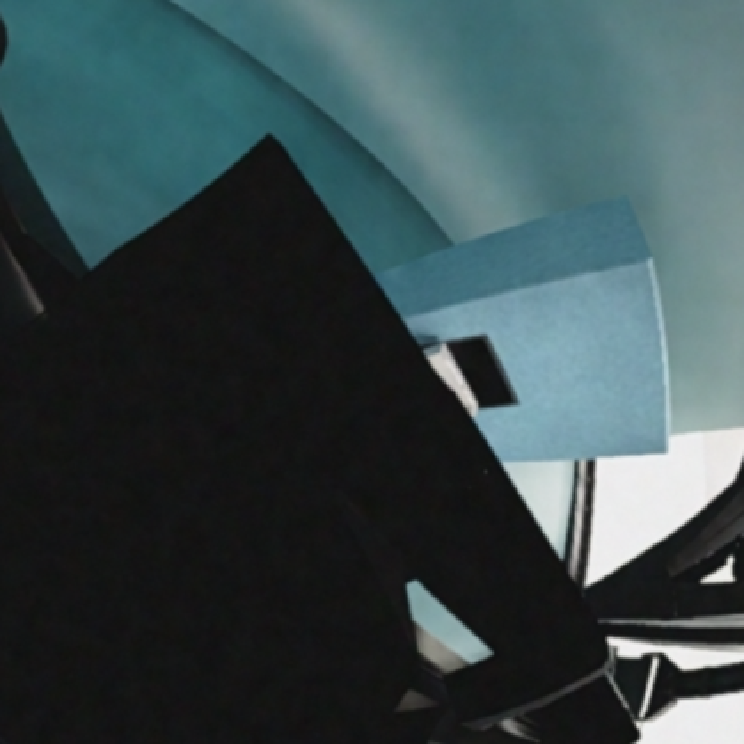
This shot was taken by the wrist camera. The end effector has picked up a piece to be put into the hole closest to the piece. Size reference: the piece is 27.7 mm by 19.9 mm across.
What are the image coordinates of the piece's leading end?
(412, 391)
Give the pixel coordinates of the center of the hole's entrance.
(444, 380)
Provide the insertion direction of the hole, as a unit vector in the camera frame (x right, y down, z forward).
[0.39, -0.73, 0.56]
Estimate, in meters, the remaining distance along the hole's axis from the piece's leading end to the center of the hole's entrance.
0.0064 m
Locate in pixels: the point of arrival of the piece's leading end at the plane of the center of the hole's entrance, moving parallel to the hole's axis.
(420, 373)
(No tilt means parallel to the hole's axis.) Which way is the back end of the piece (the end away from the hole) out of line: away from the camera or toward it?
Toward it
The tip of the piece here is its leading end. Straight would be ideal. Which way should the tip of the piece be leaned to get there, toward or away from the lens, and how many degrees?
Toward the lens, 14.9°
